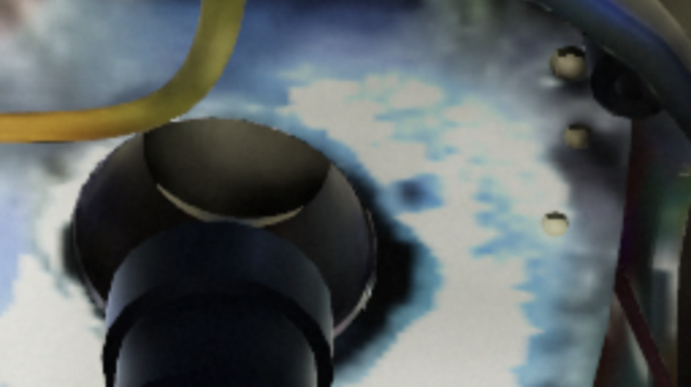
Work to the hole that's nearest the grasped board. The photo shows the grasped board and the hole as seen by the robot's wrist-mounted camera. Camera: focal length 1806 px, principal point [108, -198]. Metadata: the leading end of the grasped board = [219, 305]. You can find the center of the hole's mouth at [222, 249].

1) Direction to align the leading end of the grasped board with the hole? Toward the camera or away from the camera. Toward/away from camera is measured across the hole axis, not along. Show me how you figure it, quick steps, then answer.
Leading end at [219, 305], hole at [222, 249]
Gap along the axis ≈ 10.1 mm
Pushed straight in, it lands at [231, 222]
Its miss has a component of 27.4 px toward the camera
Scale that way ≈ 10.54 px/mm
Offset = 27.4 / 10.54 = 2.6 mm
Final answer: Away

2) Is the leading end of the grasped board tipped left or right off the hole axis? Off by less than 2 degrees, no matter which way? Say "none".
Left

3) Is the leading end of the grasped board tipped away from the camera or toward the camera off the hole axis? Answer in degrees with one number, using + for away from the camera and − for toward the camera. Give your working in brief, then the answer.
If it were straight, the grasped board would be seen about 39° from end-on
It's seen about 41° from end-on
Its tail end leans 41 - 39 = 2° away from the camera, so its leading end points toward the camera
Final answer: -2
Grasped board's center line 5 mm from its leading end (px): [217, 353]
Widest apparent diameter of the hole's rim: 304 px
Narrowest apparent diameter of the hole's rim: 247 px
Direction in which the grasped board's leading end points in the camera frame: [0.09, -0.43, 0.90]
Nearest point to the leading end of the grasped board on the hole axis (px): [210, 333]
